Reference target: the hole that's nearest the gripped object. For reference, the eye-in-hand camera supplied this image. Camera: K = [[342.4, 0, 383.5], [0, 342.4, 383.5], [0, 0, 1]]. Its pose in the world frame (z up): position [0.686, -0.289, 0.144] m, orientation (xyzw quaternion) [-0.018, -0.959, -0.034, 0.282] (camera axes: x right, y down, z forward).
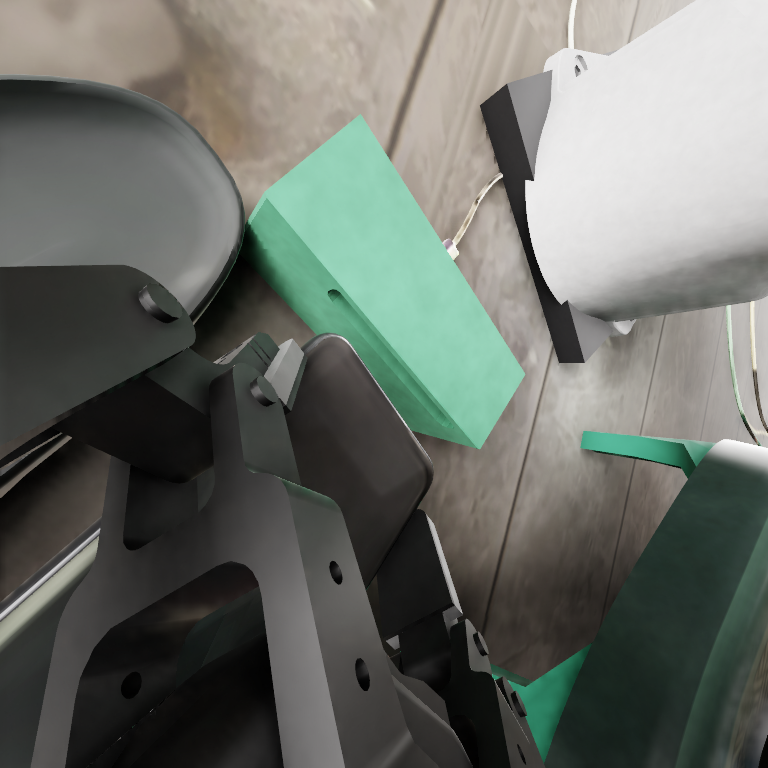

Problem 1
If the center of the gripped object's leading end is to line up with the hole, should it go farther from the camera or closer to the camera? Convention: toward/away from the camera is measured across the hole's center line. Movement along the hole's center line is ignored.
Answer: closer
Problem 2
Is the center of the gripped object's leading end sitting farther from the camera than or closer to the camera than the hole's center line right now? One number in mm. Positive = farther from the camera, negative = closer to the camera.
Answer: 3
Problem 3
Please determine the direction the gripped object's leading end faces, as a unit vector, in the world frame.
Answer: [-0.79, -0.59, -0.17]
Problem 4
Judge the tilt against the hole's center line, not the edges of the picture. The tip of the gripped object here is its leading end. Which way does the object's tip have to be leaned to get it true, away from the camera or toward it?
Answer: Toward
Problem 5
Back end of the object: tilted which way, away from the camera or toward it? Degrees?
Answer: Toward the camera, 12°
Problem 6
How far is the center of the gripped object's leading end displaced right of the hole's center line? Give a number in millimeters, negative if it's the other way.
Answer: 6
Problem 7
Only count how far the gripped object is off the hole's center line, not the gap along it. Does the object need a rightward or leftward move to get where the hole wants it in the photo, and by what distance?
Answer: Leftward, 6 mm
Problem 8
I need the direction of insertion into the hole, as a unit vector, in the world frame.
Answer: [-0.70, -0.71, 0.00]
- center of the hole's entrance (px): (396, 367)
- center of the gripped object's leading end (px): (388, 404)
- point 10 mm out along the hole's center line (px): (380, 388)
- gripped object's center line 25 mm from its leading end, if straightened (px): (346, 460)
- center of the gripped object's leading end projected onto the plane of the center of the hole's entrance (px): (407, 379)
